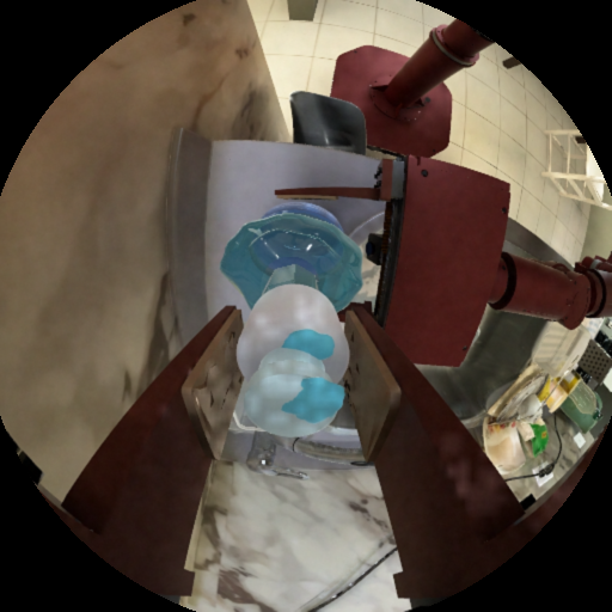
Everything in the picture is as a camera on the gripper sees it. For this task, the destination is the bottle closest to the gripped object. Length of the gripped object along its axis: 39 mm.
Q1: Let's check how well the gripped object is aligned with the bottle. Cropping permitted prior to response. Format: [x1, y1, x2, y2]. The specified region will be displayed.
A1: [180, 220, 410, 450]
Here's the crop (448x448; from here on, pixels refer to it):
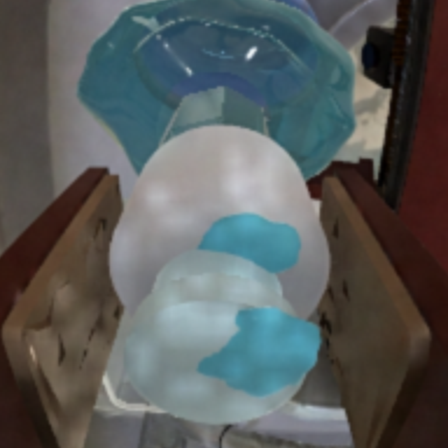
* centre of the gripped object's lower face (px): x=221, y=209
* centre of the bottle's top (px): x=212, y=176
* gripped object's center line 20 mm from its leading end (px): x=219, y=274
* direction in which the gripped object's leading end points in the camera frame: [-0.03, -0.36, 0.93]
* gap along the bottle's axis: 11.9 mm
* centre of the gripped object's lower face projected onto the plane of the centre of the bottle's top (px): x=224, y=177
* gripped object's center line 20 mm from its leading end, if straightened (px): x=214, y=287
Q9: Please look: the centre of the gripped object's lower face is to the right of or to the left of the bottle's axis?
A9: right
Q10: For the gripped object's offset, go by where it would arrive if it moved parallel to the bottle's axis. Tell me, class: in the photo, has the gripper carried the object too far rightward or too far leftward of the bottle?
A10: It has carried it too far rightward.
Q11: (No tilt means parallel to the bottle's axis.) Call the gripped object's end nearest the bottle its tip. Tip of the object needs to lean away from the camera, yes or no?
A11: No
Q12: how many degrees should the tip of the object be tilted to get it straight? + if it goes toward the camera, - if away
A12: +7°
